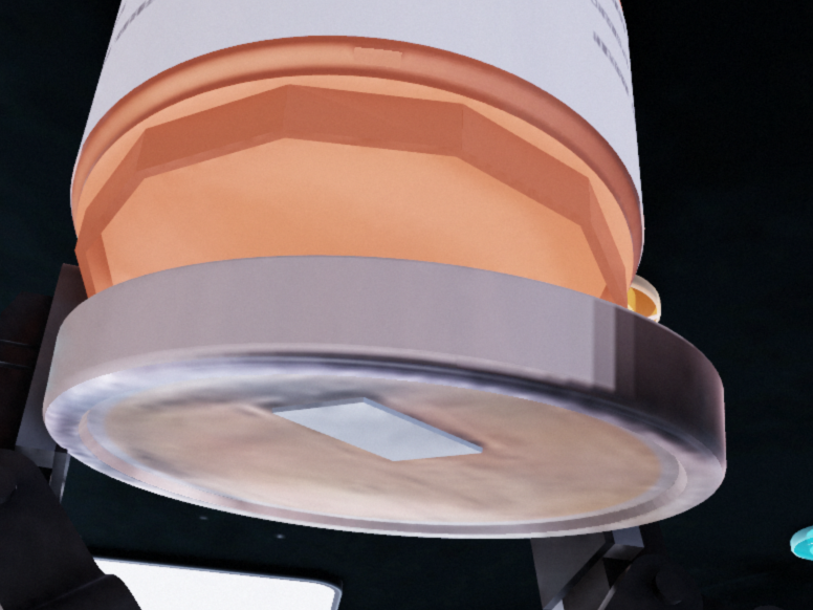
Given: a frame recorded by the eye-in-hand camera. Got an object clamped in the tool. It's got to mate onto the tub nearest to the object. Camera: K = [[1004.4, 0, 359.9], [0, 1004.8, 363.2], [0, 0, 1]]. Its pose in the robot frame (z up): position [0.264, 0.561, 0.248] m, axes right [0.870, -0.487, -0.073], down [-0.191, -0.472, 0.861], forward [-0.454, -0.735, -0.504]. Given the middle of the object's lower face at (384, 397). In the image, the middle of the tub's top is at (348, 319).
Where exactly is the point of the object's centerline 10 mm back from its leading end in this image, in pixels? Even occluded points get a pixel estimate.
(378, 470)
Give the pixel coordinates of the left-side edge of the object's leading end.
(67, 368)
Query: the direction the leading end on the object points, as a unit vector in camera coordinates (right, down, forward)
[0.09, -0.94, 0.34]
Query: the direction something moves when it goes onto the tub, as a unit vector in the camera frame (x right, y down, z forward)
[0.07, -0.86, 0.50]
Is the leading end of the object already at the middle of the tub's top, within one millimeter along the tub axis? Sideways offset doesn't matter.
no
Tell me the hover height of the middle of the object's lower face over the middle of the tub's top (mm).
15 mm
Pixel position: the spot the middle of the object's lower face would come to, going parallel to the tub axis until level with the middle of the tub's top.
(391, 306)
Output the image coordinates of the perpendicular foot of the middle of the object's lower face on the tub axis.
(340, 409)
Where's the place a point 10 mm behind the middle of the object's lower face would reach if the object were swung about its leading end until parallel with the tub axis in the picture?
(379, 465)
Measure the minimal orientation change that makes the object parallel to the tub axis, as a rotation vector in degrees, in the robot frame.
[-9, 6, 0]
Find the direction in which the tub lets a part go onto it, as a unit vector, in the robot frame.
[0.00, 0.00, -1.00]
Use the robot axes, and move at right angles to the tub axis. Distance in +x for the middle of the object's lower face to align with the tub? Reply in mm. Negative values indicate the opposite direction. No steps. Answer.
-7
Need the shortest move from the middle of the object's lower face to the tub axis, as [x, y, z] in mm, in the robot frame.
[-7.3, -0.8, 0.0]
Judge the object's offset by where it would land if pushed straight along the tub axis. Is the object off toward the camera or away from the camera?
toward the camera
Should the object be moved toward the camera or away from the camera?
away from the camera
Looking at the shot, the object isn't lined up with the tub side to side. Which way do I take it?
Left
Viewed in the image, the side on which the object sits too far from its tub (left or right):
Right
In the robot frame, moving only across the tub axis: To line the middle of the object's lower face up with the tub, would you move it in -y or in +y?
-y
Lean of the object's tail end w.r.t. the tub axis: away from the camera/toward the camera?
away
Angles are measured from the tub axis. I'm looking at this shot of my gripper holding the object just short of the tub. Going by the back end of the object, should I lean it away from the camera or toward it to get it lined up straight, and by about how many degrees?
Toward the camera, 10°
